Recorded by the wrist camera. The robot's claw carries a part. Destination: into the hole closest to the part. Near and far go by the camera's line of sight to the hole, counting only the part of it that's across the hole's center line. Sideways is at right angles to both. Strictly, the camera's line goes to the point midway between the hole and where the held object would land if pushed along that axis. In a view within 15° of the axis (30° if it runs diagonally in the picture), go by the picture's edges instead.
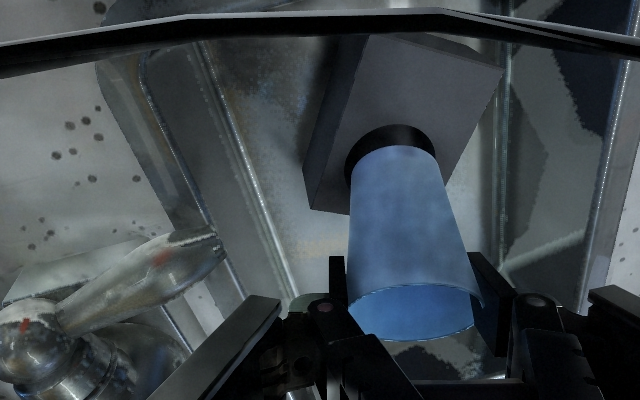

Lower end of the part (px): [394, 174]
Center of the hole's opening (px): [390, 167]
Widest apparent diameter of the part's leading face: 88 px
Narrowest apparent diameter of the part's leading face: 57 px
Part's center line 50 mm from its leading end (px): [407, 274]
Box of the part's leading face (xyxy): [351, 143, 438, 201]
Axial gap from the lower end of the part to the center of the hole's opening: 7.0 mm
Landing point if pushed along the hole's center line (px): [390, 167]
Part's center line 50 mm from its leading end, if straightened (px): [434, 247]
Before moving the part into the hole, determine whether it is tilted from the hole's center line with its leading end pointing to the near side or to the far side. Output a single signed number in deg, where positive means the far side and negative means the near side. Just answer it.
-11
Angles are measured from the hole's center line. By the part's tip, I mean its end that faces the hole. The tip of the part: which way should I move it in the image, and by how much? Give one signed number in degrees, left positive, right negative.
16°
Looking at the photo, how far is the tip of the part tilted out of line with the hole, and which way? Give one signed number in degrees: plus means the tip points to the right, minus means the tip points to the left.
16°
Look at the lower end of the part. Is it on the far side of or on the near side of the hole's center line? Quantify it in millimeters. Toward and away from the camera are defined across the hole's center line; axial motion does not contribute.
0.0 mm
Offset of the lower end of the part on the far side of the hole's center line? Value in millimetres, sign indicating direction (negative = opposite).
0.0
